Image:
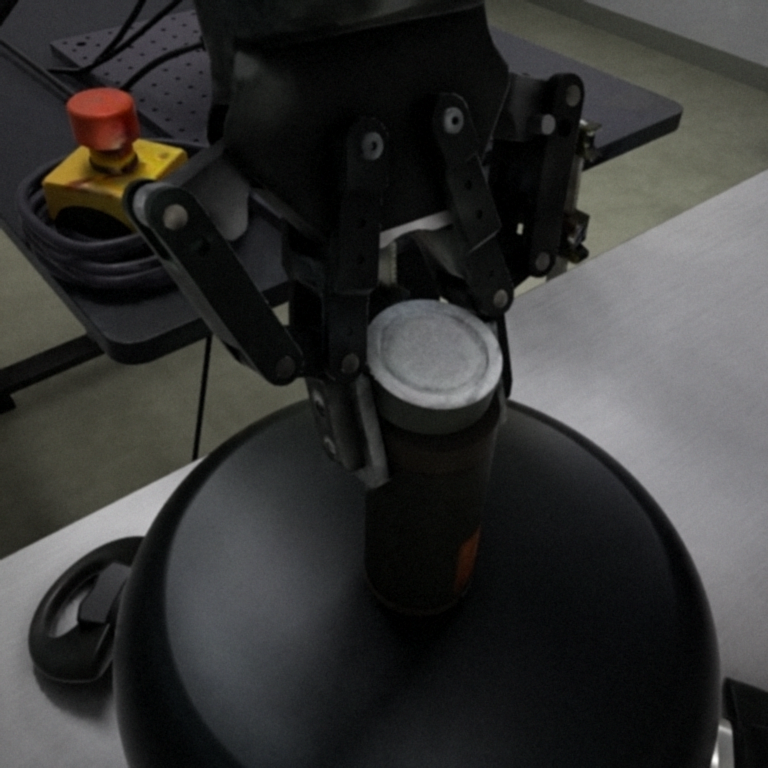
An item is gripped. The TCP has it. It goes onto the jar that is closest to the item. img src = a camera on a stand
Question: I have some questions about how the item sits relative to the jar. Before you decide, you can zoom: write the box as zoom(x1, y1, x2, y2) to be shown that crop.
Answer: zoom(250, 240, 550, 540)
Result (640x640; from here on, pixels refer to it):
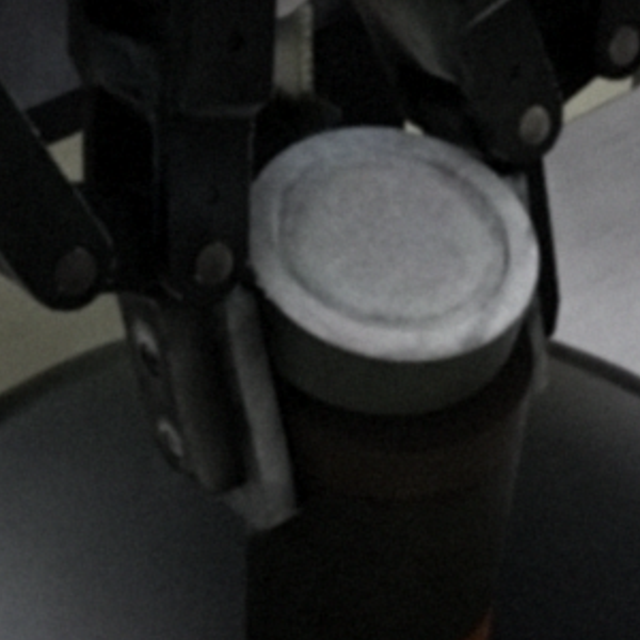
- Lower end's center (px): (375, 295)
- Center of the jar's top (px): (391, 345)
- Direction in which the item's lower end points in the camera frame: [-0.13, 0.61, 0.78]
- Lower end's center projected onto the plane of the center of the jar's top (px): (372, 329)

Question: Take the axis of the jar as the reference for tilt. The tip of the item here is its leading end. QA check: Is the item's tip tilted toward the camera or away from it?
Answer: The tip is tilted 9° away from the camera.

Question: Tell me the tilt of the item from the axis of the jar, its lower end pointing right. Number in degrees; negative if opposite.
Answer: -7

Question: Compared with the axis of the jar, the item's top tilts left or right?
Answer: Right

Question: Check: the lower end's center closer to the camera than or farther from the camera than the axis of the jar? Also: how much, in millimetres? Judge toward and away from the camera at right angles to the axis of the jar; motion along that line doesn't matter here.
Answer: Farther, 3 mm

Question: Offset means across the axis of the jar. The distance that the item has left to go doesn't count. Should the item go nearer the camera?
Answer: Yes

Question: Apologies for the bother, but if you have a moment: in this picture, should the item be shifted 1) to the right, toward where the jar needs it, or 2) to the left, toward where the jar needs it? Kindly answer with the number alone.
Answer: 1
